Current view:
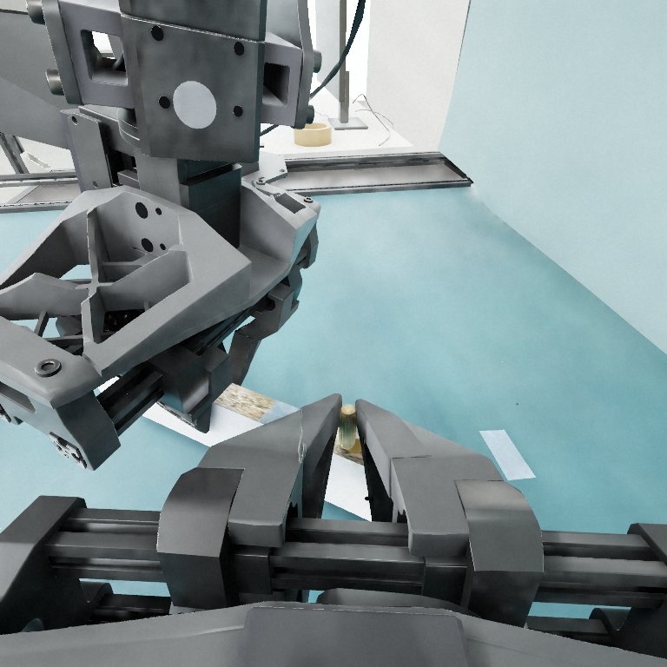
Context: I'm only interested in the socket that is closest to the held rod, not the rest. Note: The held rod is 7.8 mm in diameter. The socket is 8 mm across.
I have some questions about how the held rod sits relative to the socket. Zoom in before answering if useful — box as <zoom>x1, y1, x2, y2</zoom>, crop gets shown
<zoom>300, 390, 400, 490</zoom>
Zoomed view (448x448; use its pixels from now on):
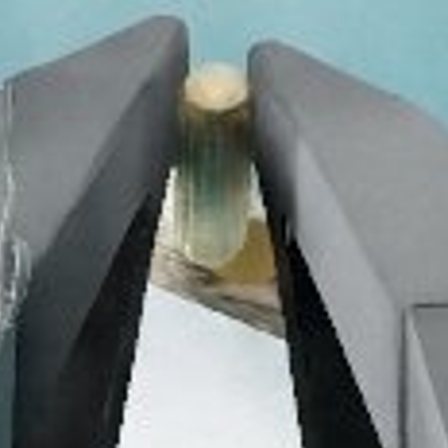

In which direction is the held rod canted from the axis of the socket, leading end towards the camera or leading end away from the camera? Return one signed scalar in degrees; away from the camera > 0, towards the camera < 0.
-3

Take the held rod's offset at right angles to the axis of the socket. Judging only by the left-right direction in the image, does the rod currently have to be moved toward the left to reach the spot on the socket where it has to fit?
No

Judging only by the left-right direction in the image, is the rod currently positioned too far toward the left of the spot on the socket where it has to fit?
Yes
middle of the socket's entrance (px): (245,251)
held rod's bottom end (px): (209,242)
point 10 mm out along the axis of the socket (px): (249,196)
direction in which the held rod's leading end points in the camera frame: [-0.01, 0.79, 0.61]
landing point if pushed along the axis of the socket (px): (209,249)
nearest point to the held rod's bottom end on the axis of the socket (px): (245,244)
